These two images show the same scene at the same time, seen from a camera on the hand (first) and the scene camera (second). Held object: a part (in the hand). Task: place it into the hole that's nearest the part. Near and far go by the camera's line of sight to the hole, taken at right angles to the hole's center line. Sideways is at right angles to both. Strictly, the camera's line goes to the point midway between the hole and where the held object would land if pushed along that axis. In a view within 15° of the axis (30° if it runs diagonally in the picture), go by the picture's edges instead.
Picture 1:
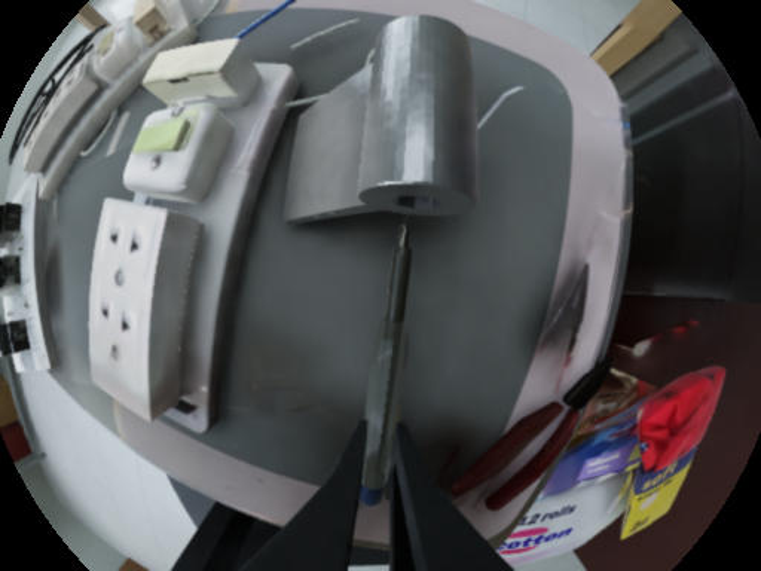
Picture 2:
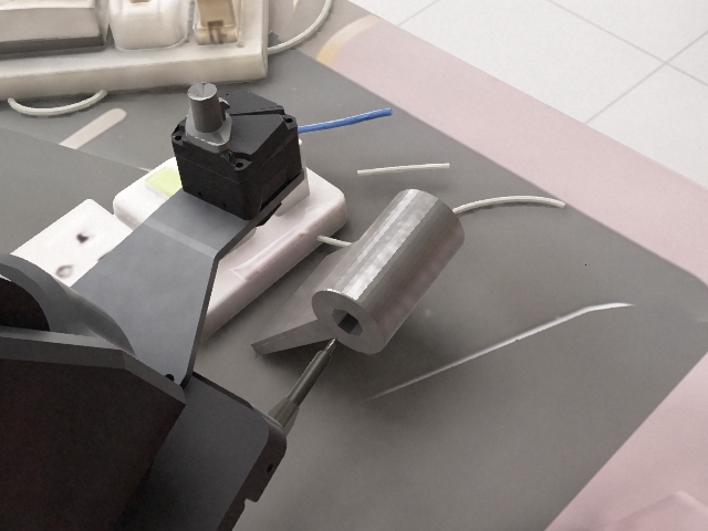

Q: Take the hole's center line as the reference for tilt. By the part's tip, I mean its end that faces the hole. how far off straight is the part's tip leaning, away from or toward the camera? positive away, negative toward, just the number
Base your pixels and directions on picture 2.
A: -10°
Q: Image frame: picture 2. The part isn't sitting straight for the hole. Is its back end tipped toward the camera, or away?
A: Away
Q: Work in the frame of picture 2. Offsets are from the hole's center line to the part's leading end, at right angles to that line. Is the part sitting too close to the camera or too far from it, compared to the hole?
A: Too far
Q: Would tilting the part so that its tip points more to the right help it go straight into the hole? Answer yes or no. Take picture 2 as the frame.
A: yes
